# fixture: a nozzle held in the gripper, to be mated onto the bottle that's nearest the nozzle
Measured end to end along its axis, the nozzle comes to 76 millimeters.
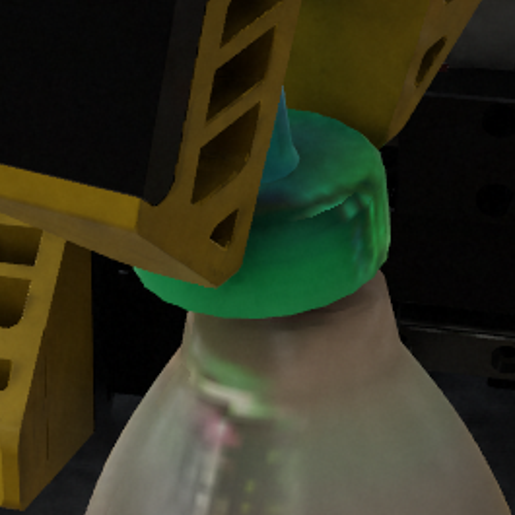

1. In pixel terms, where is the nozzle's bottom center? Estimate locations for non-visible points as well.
(260, 251)
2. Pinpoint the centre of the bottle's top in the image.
(288, 283)
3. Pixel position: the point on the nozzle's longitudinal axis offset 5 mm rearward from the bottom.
(257, 217)
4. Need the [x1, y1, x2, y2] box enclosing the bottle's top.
[191, 245, 387, 323]
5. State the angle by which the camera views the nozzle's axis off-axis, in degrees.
58
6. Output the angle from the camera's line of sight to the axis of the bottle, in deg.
67
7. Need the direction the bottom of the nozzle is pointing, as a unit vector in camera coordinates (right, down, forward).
[0.14, 0.83, 0.54]
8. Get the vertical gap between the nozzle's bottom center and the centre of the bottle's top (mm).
5.0
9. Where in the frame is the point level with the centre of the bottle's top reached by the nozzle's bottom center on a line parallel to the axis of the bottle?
(261, 288)
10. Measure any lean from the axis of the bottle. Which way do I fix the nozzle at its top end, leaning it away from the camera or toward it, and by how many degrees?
Away from the camera, 10°
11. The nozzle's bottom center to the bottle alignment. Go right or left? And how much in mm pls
3.4 mm right
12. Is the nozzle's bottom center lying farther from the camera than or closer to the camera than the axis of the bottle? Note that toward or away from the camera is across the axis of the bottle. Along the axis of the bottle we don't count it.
Closer
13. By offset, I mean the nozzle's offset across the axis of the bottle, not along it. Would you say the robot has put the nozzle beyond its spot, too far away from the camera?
No
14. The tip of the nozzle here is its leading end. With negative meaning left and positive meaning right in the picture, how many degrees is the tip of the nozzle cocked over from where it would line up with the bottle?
2°
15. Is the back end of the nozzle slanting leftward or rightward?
It slants leftward.
